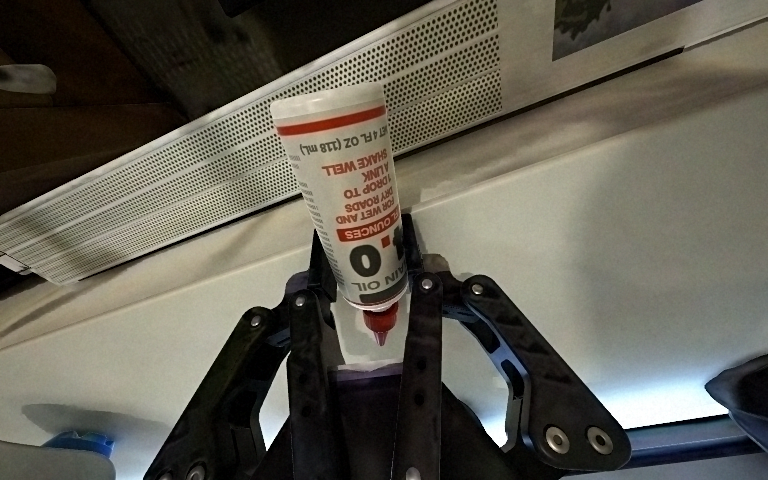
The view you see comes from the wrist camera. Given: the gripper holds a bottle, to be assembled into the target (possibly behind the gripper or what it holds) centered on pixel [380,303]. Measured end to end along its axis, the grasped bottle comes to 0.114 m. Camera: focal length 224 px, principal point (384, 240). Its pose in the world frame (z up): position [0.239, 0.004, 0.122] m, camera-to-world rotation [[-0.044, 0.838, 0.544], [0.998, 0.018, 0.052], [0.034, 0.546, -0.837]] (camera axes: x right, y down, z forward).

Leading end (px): (379, 300)
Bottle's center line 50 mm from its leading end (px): (363, 236)
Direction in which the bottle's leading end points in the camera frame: [0.16, 0.81, 0.56]
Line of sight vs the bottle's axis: 42 degrees
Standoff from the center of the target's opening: 3.4 mm
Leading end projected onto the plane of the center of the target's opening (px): (379, 303)

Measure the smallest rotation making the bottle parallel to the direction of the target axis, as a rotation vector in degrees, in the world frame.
[0, -1, -9]

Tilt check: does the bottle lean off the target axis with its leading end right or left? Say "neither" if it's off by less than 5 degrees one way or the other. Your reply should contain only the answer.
Right

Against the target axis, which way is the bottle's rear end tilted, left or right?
Left

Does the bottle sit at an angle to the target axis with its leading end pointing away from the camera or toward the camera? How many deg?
Away, 1 degree

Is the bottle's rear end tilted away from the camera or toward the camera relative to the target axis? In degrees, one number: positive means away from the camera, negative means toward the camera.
-1

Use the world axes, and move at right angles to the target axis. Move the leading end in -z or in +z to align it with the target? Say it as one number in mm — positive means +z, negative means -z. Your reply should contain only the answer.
0.1

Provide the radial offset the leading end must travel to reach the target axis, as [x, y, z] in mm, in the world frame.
[0.0, 0.2, 0.1]

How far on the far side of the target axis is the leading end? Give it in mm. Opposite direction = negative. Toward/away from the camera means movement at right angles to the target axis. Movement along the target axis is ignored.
0.1
